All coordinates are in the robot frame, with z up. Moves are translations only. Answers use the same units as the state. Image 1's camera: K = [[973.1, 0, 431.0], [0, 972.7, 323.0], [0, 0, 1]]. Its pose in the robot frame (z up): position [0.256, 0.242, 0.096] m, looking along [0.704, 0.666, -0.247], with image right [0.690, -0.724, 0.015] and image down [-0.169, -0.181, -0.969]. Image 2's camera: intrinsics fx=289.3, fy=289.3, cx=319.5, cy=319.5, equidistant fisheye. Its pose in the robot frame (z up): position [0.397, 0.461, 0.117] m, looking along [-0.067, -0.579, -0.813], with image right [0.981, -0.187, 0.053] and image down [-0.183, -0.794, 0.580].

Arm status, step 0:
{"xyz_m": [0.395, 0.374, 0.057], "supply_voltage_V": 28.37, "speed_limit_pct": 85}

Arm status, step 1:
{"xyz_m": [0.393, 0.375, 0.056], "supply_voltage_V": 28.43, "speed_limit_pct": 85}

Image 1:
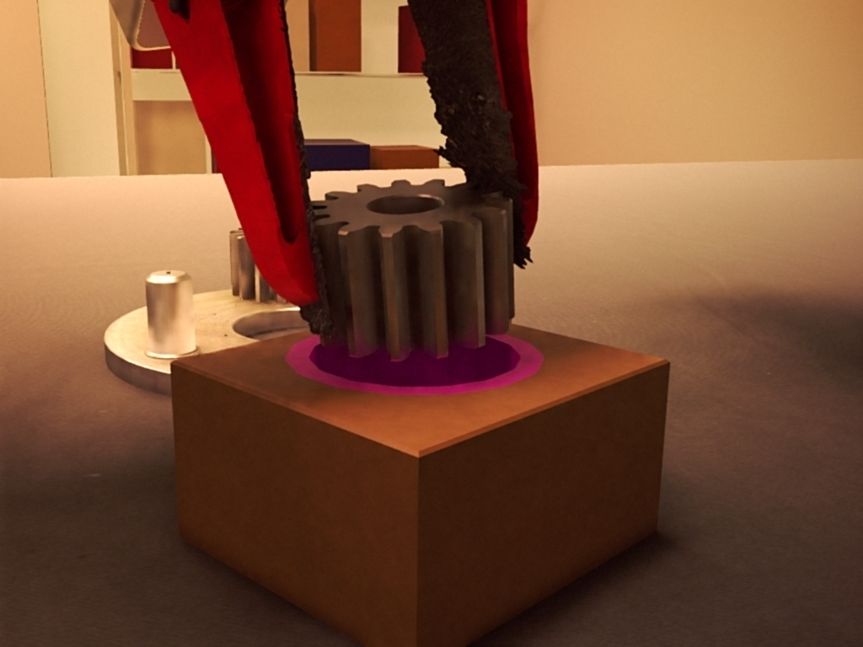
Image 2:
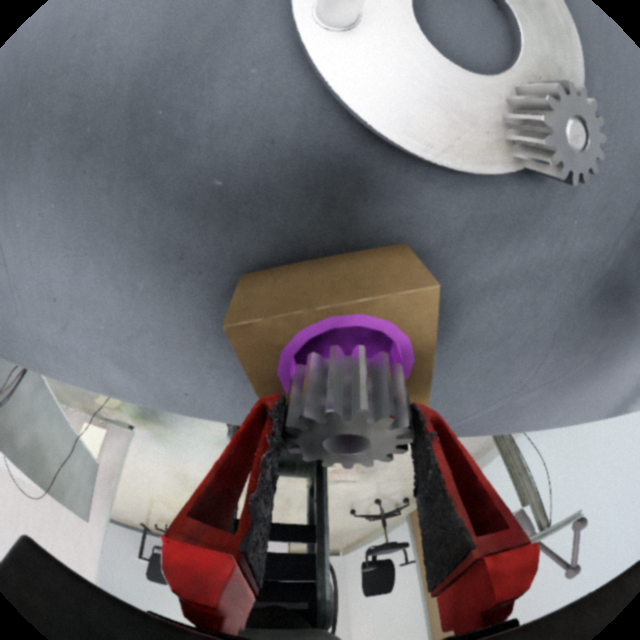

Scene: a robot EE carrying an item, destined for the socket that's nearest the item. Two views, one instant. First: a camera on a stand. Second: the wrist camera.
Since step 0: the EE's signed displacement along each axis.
[-0.002, 0.001, -0.001]

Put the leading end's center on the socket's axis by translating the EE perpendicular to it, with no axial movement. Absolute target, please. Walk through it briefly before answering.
Now at [0.393, 0.375, 0.056]
Move by [0.000, -0.001, 0.000]
x: 0.393 + 0.000 = 0.393
y: 0.375 - 0.001 = 0.374
z: 0.056 + 0.000 = 0.056
So: [0.393, 0.374, 0.056]
